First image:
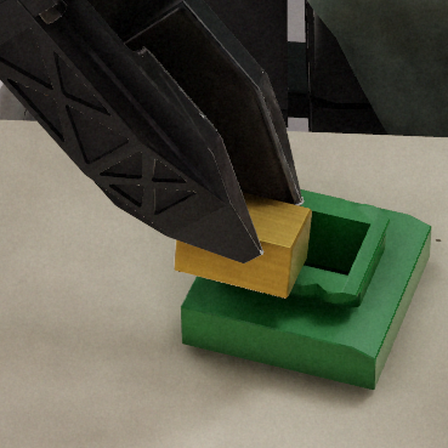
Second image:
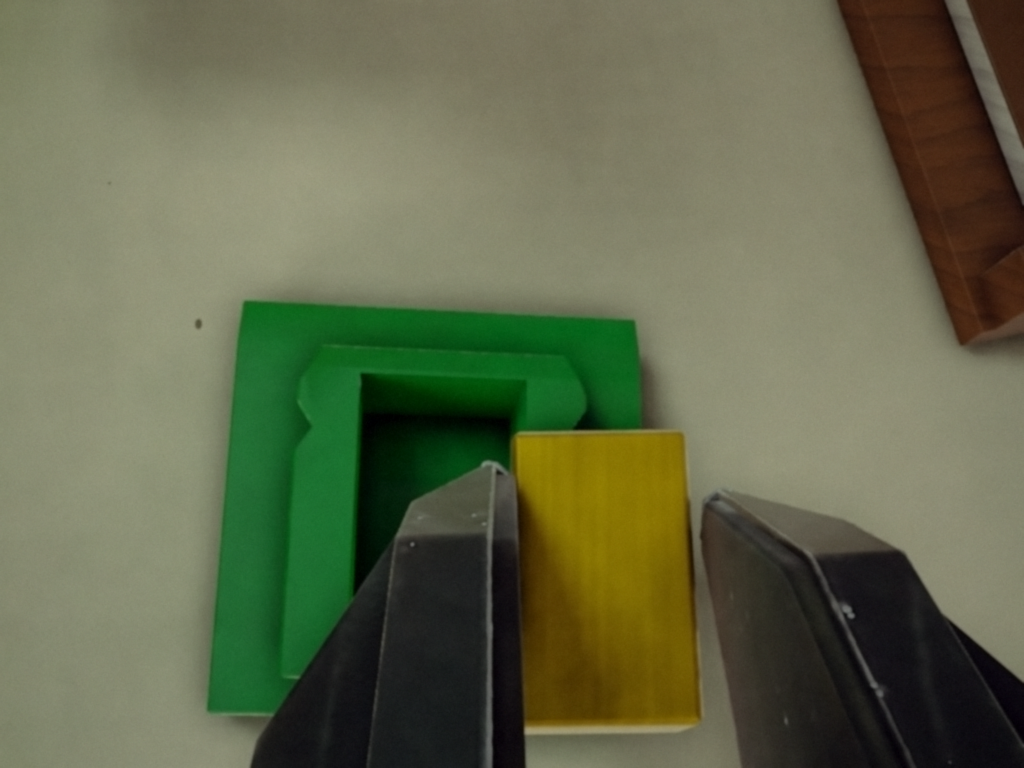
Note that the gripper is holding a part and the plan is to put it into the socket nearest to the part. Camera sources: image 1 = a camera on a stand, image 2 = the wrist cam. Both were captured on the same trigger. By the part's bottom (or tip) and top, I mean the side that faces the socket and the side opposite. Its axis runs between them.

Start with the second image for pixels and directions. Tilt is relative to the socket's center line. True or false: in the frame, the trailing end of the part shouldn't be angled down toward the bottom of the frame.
False
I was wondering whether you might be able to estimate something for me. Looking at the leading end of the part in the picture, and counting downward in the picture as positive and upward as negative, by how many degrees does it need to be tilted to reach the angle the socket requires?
-2.5°
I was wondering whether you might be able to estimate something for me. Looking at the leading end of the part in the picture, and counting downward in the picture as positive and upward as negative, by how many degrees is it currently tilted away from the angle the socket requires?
+2.5°
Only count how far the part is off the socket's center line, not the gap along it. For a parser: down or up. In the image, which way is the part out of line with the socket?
down
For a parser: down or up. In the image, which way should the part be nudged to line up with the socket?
up
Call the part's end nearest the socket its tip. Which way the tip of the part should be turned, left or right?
It should be turned to the left.
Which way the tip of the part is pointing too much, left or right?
It points too much to the right.
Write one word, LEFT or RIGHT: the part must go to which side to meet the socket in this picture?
LEFT
